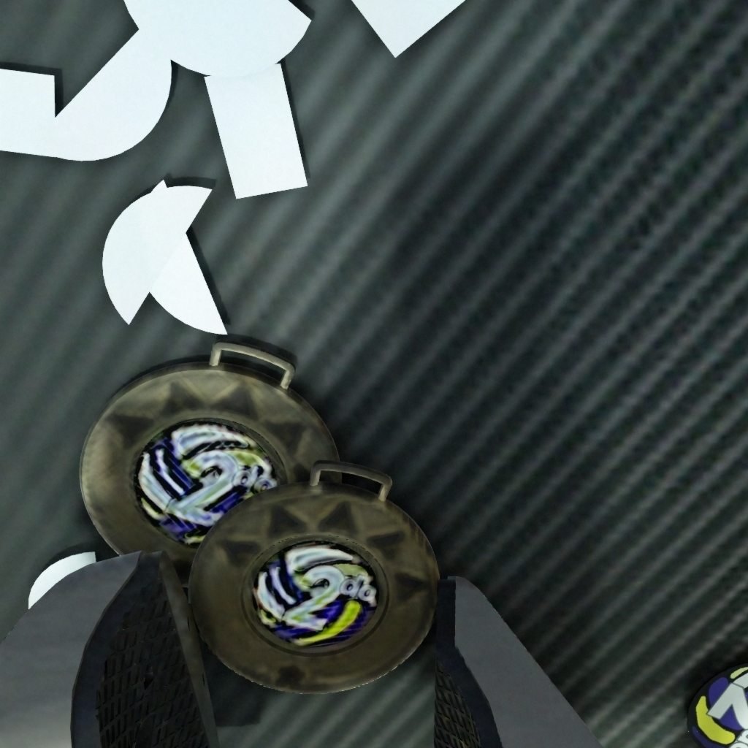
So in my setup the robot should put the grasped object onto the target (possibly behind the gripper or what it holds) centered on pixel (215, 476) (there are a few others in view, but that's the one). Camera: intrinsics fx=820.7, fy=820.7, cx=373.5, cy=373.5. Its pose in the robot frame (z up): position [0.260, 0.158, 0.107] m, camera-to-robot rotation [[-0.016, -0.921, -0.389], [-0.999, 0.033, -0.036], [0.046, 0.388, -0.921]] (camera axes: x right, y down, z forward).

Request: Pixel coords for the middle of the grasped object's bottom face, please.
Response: (318, 579)

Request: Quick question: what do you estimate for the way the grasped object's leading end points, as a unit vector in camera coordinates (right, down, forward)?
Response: [-0.06, -0.37, 0.93]

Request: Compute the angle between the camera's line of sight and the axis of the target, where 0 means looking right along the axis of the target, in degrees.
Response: 31

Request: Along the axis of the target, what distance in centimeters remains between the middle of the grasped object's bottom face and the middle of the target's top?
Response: 0.11 cm

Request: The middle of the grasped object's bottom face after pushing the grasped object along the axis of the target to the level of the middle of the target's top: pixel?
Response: (318, 575)

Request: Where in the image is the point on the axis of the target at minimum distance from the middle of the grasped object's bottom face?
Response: (214, 480)

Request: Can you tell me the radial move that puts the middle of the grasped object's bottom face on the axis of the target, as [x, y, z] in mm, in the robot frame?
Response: [17.8, 14.1, 0.0]

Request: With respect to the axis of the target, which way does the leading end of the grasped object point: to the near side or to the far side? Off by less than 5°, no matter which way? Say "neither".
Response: neither

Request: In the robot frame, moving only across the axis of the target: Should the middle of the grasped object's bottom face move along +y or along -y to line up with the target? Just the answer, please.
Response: +y

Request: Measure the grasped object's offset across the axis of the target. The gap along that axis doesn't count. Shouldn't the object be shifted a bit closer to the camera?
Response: Yes

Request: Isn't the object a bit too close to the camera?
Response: No

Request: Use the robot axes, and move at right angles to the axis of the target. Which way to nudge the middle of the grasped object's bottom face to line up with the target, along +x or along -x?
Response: +x

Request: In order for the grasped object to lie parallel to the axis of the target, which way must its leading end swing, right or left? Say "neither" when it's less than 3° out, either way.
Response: neither

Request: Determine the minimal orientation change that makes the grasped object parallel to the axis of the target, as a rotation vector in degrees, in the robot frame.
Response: [-1, -1, 0]

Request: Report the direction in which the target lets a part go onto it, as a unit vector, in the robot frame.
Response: [0.00, 0.00, -1.00]
